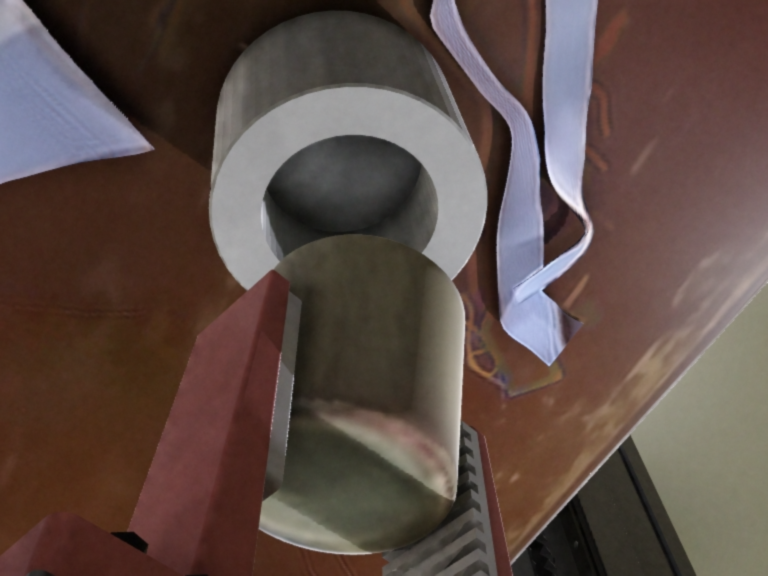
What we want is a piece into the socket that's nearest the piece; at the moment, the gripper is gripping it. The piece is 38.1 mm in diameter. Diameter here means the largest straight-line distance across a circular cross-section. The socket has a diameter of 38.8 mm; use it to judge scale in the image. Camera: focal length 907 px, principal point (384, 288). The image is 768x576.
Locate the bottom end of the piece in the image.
(363, 310)

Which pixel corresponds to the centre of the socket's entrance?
(350, 215)

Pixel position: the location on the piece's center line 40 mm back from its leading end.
(333, 483)

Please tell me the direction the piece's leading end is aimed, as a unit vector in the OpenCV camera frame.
[0.10, -0.65, 0.75]

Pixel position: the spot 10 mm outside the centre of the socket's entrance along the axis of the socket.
(354, 240)

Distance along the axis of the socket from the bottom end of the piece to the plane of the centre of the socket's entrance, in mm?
34.2 mm

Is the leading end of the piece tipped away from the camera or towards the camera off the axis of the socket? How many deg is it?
towards, 4 deg

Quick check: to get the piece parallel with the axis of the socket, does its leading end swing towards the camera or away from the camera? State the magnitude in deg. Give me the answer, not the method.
away, 4 deg

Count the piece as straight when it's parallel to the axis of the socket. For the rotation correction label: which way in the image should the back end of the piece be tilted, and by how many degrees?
Right, 13°

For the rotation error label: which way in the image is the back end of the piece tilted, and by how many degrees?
Left, 13°
